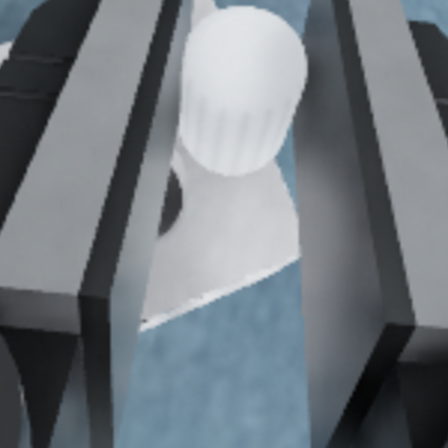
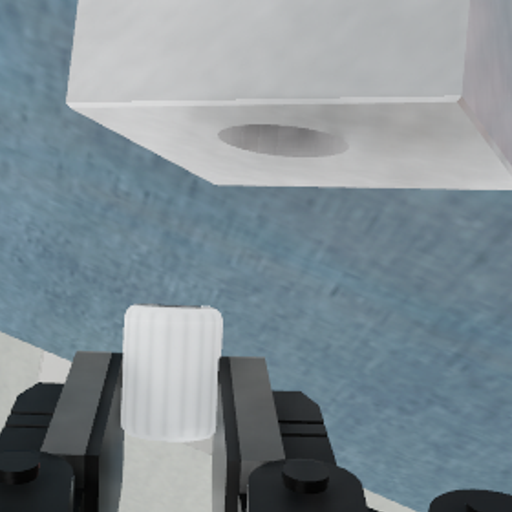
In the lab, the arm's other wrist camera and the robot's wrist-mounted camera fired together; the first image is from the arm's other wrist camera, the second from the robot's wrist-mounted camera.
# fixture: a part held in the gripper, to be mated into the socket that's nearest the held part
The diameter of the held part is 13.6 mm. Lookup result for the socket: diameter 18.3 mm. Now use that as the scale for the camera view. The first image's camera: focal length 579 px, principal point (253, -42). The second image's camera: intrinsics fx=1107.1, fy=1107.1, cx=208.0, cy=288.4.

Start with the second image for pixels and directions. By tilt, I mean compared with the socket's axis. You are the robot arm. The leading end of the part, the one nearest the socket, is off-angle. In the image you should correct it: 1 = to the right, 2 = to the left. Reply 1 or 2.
1
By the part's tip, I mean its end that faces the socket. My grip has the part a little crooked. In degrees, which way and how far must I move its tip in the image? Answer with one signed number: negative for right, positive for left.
-4°
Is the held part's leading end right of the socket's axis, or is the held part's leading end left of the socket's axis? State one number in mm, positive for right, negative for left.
-12.8
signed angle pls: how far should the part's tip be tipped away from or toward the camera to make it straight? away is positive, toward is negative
+6°
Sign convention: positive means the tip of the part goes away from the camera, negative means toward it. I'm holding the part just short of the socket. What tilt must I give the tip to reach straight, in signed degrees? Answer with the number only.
6
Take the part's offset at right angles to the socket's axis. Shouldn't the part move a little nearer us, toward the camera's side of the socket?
Yes
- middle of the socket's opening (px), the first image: (128, 185)
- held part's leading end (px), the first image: (231, 126)
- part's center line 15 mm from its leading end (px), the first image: (243, 68)
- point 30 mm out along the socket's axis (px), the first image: (128, 123)
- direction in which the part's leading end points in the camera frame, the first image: [-0.11, 0.65, 0.75]
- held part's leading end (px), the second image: (174, 305)
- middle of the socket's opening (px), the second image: (283, 141)
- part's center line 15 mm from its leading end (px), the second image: (169, 412)
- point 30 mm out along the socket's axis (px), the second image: (261, 355)
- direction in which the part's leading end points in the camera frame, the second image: [0.04, -1.00, -0.01]
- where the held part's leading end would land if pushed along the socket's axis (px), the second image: (192, 137)
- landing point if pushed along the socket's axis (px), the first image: (210, 174)
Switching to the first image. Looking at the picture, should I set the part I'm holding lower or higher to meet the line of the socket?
lower
